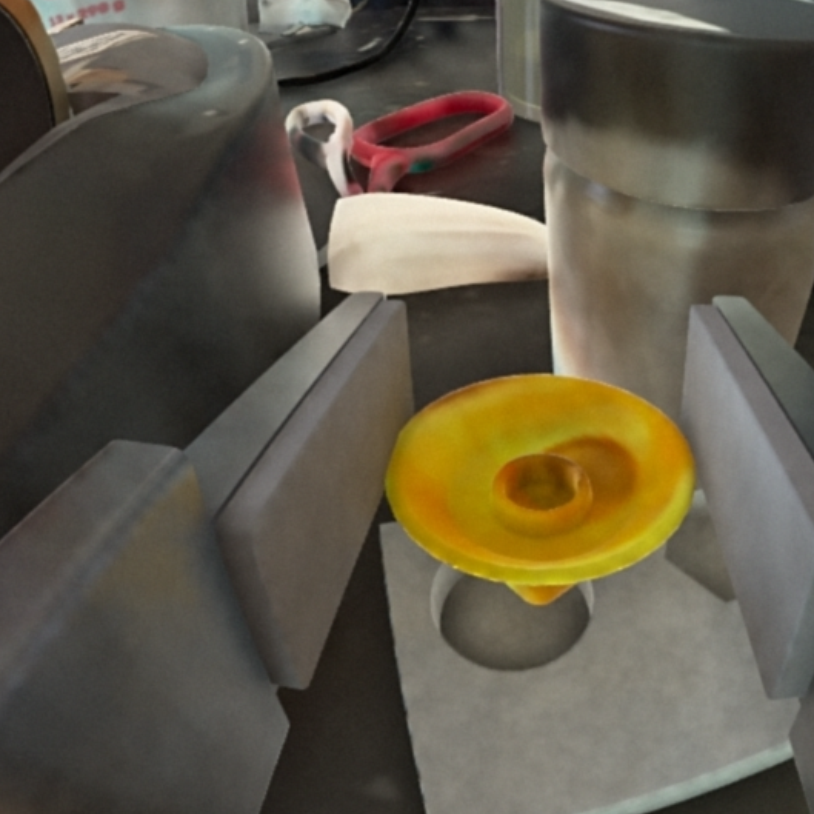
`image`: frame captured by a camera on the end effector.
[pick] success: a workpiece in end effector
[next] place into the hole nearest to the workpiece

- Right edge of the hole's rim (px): [592, 589]
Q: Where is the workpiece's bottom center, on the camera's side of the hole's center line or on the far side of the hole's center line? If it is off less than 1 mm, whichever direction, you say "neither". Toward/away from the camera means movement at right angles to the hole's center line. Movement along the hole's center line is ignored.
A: Camera's side
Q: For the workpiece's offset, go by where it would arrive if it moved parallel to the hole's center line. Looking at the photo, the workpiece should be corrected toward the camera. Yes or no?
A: No
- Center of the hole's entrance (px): [511, 596]
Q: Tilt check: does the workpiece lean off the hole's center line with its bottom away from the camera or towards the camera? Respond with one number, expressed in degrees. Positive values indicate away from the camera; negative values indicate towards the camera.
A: -11
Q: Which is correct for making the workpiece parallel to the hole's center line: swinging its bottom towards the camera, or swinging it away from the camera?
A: Away
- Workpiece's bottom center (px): [541, 551]
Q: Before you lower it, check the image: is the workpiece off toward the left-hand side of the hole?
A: No
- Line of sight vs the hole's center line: 26°
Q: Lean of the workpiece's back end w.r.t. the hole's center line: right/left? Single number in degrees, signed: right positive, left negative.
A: +1
